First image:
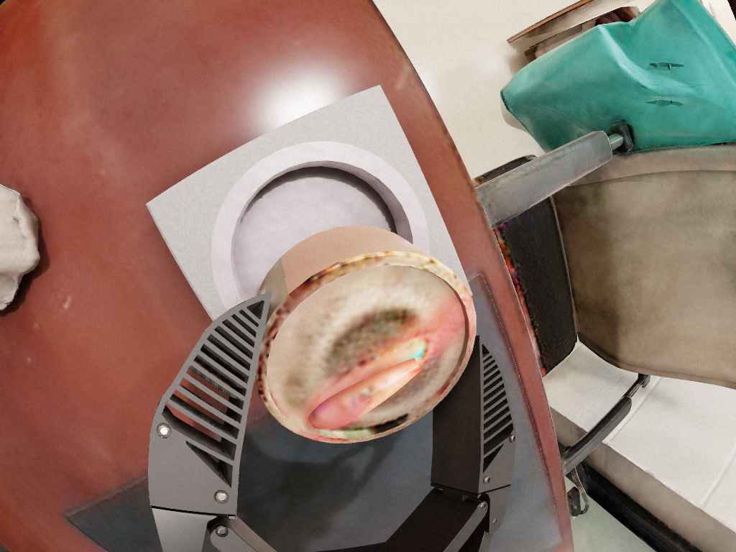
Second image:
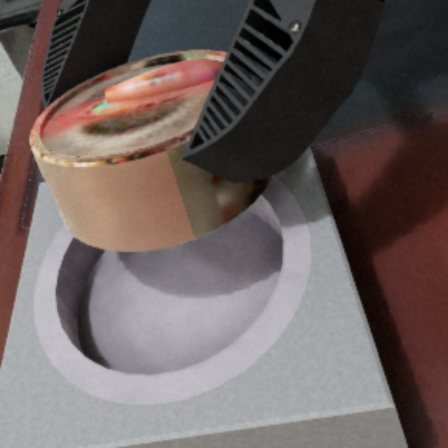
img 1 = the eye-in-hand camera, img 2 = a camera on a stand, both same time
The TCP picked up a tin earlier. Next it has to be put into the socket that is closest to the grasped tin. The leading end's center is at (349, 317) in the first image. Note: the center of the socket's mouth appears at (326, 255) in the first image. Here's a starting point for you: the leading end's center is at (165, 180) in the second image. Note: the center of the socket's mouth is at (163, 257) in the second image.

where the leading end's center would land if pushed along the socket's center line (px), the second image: (174, 198)
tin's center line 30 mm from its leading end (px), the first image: (374, 361)
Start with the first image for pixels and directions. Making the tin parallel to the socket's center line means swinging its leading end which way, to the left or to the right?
right
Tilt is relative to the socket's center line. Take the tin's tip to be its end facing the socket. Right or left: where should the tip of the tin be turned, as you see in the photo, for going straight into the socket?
right
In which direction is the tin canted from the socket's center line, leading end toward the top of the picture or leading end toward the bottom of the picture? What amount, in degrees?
up, 12°
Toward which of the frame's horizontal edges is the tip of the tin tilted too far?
Toward the top edge
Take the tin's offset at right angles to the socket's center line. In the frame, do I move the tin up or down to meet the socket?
up
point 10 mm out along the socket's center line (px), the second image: (153, 237)
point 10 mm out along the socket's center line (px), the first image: (330, 259)
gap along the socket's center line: 9.4 mm
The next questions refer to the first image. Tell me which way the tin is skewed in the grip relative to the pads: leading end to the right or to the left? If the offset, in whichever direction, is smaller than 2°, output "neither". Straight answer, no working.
neither
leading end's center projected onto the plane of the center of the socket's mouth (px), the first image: (344, 311)
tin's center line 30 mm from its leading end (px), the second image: (140, 105)
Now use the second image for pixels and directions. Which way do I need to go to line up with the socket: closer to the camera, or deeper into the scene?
Closer to the camera.
